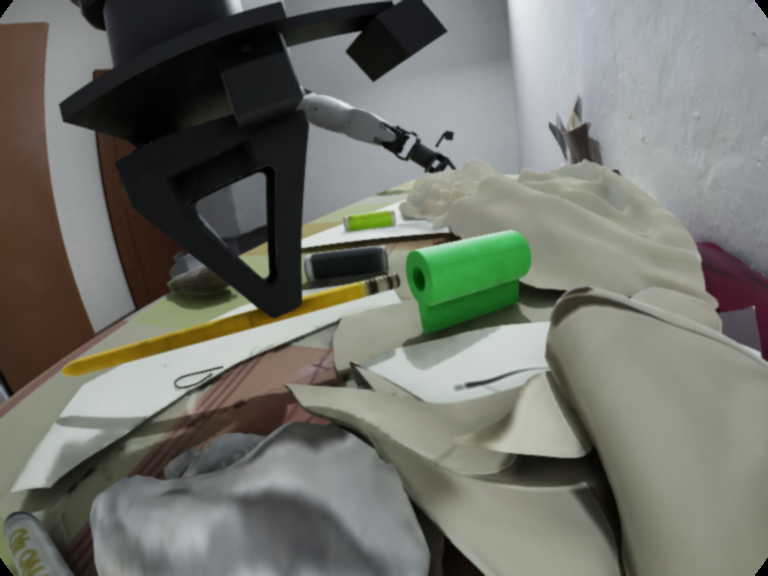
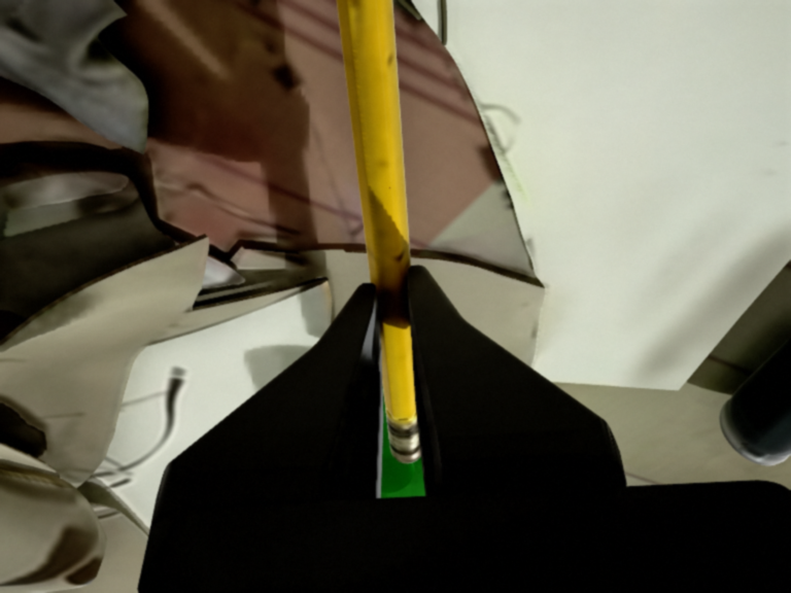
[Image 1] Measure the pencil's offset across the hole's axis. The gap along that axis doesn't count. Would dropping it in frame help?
Yes

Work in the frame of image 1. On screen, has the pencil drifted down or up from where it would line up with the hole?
Up

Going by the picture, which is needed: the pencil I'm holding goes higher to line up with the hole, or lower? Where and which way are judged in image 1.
lower

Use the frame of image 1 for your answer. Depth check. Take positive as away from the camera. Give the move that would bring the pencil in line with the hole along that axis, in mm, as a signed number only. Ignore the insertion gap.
-4.5

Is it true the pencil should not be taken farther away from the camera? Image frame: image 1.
Yes
